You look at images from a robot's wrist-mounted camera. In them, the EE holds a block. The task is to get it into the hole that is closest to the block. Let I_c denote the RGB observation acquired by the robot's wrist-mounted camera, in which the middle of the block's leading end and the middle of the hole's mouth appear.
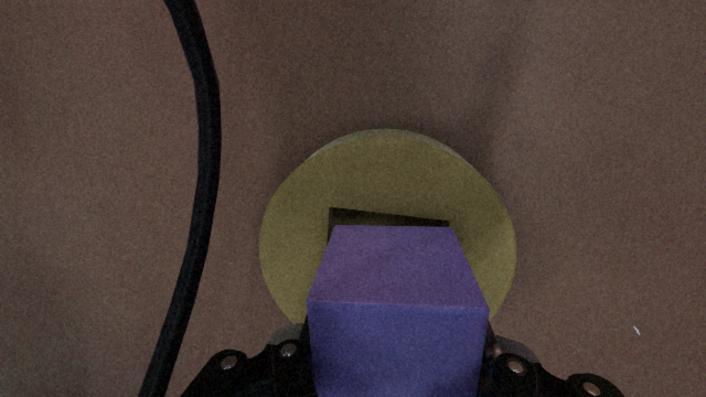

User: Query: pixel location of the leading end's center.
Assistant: (391, 275)
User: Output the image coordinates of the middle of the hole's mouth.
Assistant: (381, 266)
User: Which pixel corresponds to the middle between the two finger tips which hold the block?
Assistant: (391, 294)
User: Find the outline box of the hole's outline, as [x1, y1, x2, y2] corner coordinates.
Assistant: [323, 206, 450, 319]
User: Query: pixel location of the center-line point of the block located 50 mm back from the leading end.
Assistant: (393, 349)
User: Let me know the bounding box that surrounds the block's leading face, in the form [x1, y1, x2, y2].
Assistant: [334, 224, 452, 322]
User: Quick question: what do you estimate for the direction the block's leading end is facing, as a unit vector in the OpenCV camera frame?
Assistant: [0.11, -0.35, 0.93]
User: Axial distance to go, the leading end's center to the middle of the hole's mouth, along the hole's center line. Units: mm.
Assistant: 8.9 mm
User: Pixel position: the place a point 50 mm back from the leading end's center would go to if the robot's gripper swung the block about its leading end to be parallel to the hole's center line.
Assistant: (393, 349)
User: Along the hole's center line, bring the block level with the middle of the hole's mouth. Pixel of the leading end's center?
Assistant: (391, 266)
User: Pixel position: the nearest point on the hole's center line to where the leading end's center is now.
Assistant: (381, 274)
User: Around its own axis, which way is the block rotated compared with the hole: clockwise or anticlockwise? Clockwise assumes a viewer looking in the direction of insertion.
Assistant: Anticlockwise
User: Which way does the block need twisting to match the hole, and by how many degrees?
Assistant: Clockwise, 7°
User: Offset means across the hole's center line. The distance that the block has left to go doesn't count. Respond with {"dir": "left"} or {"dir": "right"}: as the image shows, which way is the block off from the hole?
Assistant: {"dir": "right"}
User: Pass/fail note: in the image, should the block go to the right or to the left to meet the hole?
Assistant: To the left
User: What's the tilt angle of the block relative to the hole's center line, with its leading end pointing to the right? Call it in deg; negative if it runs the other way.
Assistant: 0
